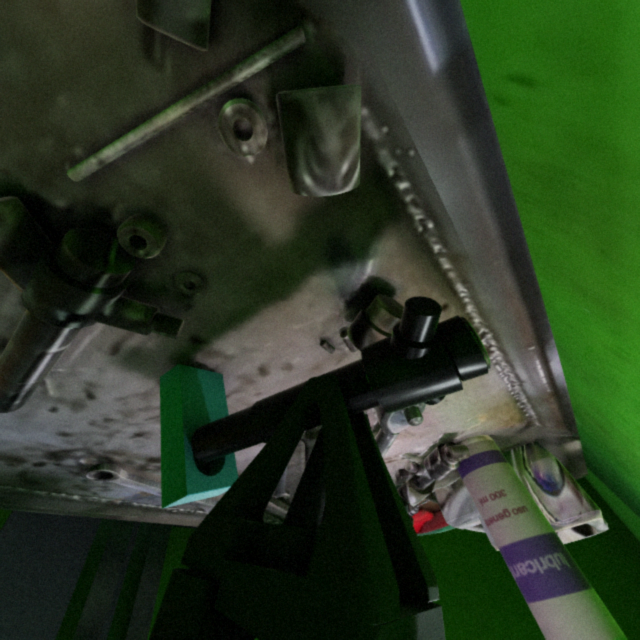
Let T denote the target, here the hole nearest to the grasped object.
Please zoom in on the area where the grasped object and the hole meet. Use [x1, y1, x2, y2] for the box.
[170, 360, 340, 530]
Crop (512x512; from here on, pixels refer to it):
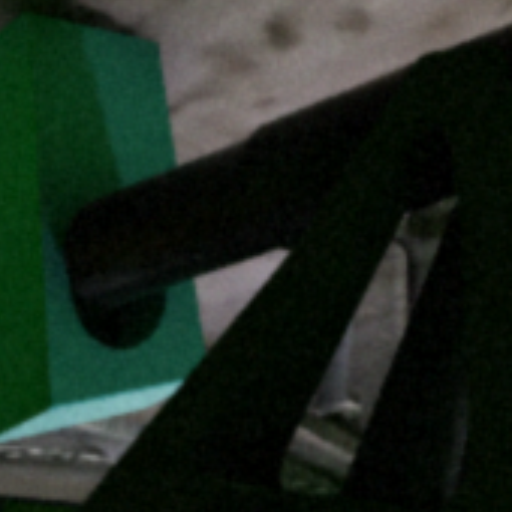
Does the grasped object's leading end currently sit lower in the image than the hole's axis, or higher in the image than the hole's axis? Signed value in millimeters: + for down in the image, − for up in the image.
-7.4
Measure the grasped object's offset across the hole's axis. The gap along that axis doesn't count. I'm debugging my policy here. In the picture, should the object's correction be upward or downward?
Downward
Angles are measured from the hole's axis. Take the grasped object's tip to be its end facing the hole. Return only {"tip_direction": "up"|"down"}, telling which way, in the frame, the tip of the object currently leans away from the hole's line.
{"tip_direction": "up"}
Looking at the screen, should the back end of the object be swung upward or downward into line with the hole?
upward
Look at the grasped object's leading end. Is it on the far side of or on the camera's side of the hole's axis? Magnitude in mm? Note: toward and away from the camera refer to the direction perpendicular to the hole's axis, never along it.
Camera's side, 2.4 mm
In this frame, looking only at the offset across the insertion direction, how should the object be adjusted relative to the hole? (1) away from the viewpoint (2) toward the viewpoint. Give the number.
1
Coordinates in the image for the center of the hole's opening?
(120, 284)
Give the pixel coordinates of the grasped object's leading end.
(105, 251)
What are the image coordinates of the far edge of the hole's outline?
(161, 260)
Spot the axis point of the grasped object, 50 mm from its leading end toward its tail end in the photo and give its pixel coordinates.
(300, 178)
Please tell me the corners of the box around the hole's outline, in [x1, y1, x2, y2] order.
[69, 225, 166, 349]
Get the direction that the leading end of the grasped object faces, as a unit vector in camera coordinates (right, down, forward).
[-0.86, 0.41, 0.31]
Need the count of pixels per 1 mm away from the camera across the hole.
4.1
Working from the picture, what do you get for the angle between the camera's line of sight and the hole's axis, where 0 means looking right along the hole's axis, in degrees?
43.7 degrees
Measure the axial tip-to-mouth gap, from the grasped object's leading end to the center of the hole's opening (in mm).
2.0 mm
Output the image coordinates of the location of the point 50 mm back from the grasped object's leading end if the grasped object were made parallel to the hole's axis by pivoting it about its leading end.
(289, 145)
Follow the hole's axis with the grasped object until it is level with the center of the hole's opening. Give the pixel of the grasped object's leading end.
(98, 255)
